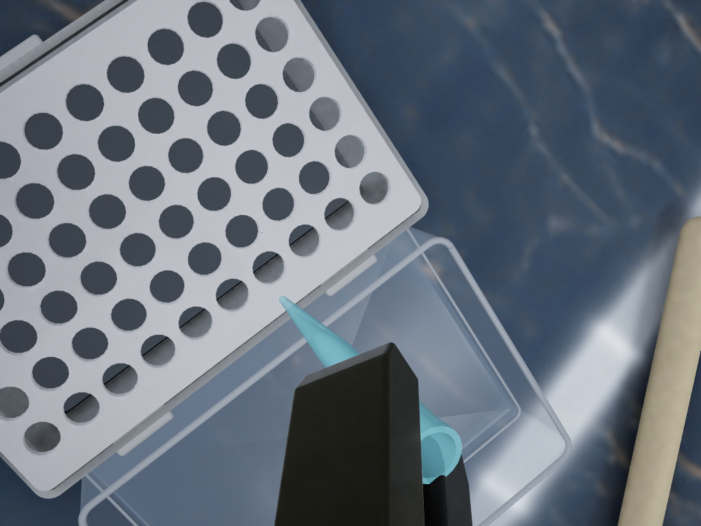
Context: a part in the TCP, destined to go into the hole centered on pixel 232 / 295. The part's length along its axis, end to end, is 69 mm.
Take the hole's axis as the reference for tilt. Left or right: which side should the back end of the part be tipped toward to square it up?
Left
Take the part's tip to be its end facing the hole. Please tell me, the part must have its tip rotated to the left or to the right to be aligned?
To the right.
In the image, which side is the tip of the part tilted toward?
Left
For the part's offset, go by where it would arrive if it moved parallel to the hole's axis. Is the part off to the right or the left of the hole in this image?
The right
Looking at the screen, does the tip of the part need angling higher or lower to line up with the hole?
Lower
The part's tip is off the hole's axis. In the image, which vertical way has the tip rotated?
Up
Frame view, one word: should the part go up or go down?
down
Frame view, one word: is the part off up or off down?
up
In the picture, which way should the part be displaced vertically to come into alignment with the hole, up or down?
Down
